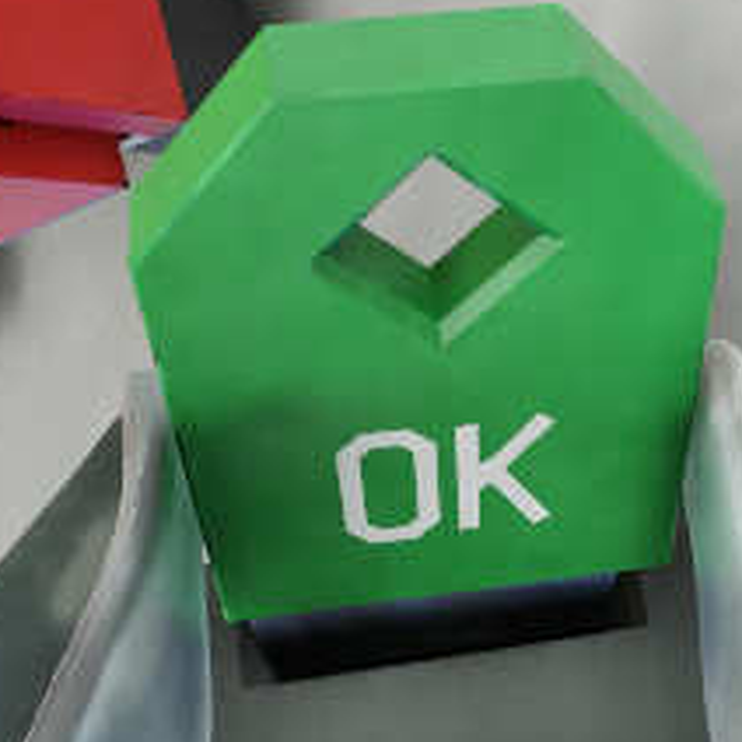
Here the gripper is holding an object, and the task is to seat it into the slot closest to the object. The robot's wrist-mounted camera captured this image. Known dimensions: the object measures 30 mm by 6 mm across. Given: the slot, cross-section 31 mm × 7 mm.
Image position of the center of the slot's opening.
x=443, y=612
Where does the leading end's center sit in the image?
x=447, y=559
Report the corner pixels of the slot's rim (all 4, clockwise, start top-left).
x=233, y=599, x=632, y=540, x=650, y=625, x=242, y=689
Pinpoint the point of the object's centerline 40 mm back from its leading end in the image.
x=421, y=46
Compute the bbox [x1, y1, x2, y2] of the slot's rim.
[233, 540, 650, 689]
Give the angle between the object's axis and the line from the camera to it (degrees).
36°
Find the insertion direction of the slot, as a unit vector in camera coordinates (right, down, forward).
[-0.06, 0.38, 0.92]
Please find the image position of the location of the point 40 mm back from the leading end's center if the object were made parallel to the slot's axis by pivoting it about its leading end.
x=443, y=250
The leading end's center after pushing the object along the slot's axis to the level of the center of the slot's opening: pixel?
x=447, y=610
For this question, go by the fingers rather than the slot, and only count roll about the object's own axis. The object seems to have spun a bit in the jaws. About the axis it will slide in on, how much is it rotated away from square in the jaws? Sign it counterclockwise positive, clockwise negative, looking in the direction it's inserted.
6°
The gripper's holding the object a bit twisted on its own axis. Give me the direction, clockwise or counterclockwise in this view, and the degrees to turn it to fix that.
Clockwise, 6°
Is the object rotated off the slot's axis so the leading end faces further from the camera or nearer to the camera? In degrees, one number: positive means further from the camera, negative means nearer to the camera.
-17
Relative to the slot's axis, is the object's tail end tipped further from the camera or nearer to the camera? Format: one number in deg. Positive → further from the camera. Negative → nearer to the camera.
17
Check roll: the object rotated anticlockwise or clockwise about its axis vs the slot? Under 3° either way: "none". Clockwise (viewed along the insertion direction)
none
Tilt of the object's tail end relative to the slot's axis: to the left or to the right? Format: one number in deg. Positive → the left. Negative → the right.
1
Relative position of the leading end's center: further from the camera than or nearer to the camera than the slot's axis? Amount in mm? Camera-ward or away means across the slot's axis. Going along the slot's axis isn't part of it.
further, 0.1 mm
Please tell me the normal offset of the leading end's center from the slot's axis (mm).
0.4 mm
